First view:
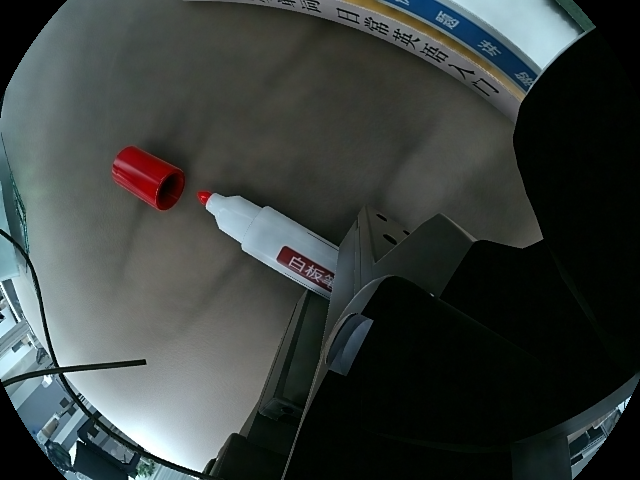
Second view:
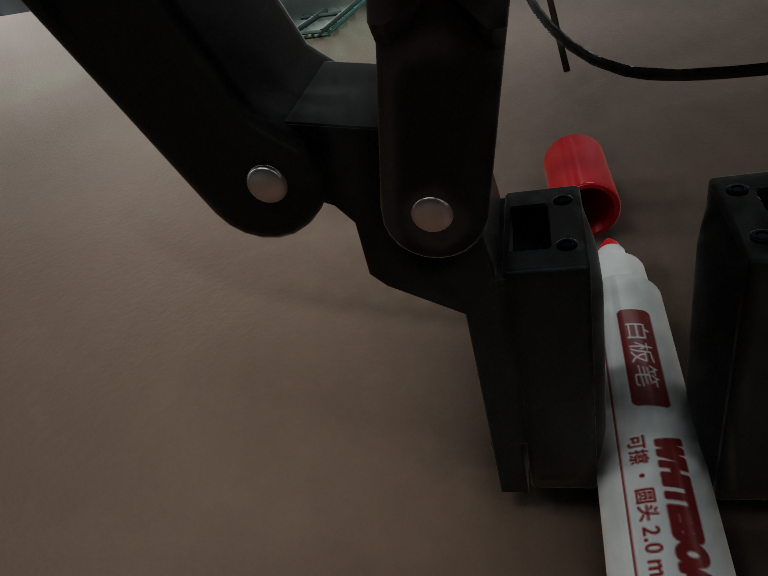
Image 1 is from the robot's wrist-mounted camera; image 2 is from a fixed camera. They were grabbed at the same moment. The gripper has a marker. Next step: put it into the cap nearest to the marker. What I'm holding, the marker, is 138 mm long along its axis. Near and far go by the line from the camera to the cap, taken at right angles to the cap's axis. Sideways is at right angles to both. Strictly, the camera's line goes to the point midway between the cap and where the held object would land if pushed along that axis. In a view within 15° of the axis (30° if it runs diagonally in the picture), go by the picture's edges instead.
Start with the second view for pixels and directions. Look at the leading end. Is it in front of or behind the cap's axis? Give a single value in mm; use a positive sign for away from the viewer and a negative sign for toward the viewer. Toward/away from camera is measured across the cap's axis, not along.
+2
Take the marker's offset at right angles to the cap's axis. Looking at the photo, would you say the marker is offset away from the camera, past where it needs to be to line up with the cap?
Yes
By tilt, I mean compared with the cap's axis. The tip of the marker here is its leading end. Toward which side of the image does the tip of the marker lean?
Right
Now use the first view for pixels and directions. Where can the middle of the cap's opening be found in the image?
(171, 190)
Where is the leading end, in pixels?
(198, 193)
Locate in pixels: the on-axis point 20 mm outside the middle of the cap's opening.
(212, 213)
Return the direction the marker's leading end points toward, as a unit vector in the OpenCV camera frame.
[-0.86, -0.50, -0.05]
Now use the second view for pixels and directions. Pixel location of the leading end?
(608, 240)
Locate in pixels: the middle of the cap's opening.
(587, 211)
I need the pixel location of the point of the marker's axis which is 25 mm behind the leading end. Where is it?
(620, 306)
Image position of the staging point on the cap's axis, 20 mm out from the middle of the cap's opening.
(599, 257)
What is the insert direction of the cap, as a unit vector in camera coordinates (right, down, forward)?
[0.11, -0.62, 0.78]
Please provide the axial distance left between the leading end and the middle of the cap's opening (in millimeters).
11
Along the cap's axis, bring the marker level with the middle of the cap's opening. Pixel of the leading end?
(600, 216)
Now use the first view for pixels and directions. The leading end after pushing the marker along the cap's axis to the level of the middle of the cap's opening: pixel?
(176, 181)
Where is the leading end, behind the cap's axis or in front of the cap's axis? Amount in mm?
0 mm
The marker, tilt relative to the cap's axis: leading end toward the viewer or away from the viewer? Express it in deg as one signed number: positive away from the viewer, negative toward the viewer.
-1.0
